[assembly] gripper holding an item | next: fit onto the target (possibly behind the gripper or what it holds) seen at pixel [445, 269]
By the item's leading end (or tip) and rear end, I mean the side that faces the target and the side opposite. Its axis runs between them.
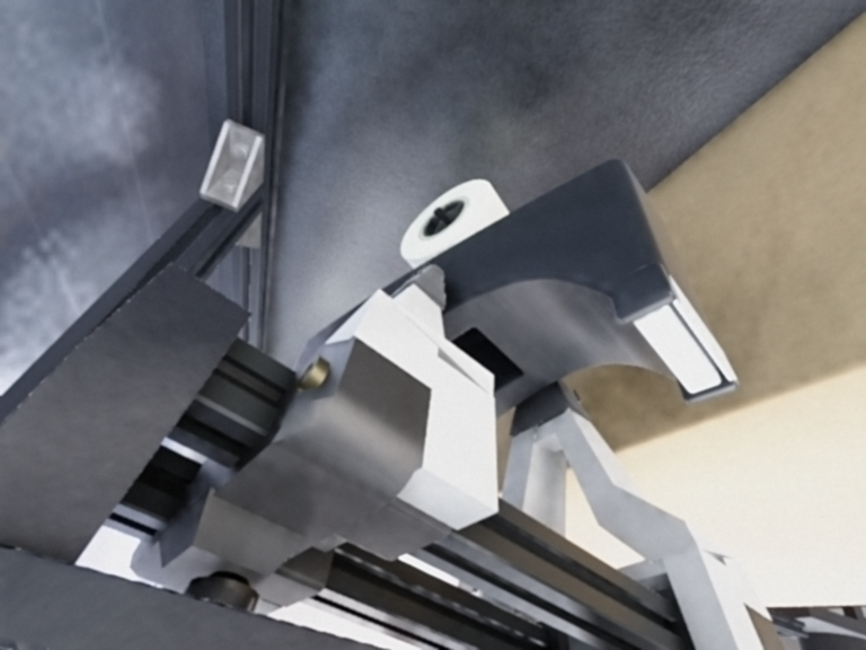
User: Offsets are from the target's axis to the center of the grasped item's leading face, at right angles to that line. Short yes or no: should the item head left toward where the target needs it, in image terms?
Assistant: Yes
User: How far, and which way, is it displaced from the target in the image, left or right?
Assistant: 9.1 mm right
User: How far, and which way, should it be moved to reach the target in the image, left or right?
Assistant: 9.1 mm left
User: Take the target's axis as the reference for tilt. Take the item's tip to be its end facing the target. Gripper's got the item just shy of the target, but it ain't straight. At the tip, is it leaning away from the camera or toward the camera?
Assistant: Away
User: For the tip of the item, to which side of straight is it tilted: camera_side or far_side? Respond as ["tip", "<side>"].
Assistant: ["tip", "far_side"]
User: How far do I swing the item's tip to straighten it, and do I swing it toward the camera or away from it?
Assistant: 7.0°, toward the camera
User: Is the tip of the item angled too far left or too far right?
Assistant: Too far left
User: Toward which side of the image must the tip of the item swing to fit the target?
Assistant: Right
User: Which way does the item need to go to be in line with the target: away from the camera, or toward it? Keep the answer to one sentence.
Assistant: It needs to go toward the camera.
